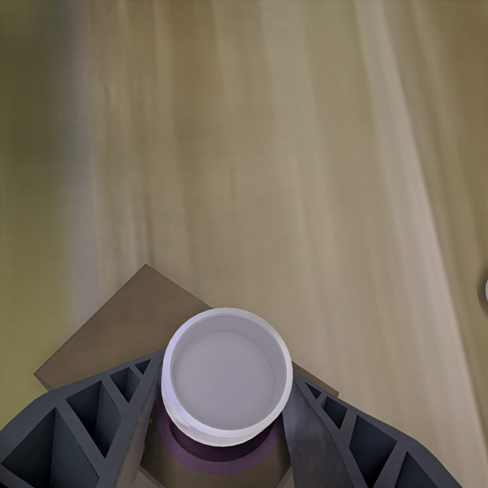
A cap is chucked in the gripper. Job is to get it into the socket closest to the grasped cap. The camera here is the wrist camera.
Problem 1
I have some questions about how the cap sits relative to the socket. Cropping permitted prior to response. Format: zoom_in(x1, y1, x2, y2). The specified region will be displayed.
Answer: zoom_in(100, 258, 330, 488)
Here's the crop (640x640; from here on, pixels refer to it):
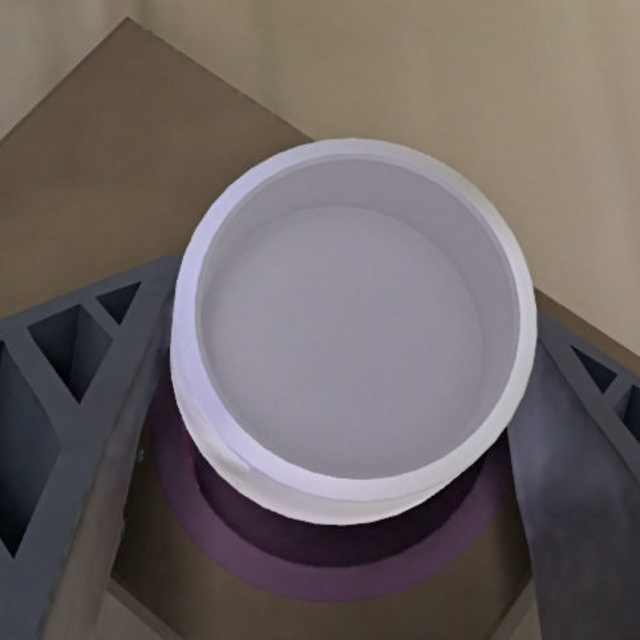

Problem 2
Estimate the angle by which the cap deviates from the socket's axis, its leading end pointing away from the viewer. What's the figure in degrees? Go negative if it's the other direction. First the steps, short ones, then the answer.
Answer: Leading end at (337, 351)
10 mm back along its center line: (352, 322)
If it were straight, that would be at (330, 302)
The difference has a component of 21.4 px toward the viewer
At about 12.15 px/mm, that's 21.4 / 12.15 = 1.8 mm
Its tail end leans asin(1.8 / 10) = 10° that way, so its leading end points away from the viewer
So: 10

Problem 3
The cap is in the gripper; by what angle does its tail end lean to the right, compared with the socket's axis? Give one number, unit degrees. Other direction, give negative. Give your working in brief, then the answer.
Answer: Leading end at (337, 351)
10 mm back along its center line: (352, 322)
If it were straight, that would be at (330, 302)
The difference has a component of 19.2 px to the right
At about 12.96 px/mm, that's 19.2 / 12.96 = 1.5 mm
Its tail end leans asin(1.5 / 10) = 9° that way, so its leading end points to the left
So: 9

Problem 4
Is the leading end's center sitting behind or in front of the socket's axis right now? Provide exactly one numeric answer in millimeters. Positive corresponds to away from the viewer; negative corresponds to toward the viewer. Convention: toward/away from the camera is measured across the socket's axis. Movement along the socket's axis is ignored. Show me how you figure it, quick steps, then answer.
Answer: Leading end at (337, 351), socket at (337, 404)
Gap along the axis ≈ 20.6 mm
Pushed straight in, it lands at (349, 434)
Its miss has a component of 31.1 px toward the viewer
Scale that way ≈ 10.37 px/mm
Offset = 31.1 / 10.37 = 3.0 mm
So: -3.0

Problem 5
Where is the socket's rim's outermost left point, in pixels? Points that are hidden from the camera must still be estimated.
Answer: (181, 431)

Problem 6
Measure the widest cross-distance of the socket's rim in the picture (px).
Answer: 314 px

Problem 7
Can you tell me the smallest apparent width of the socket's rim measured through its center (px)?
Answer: 302 px

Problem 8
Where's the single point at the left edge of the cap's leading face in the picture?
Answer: (170, 374)

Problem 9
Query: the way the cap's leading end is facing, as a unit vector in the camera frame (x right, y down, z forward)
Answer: [-0.16, 0.46, 0.88]

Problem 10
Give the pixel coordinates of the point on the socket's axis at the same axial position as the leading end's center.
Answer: (324, 319)
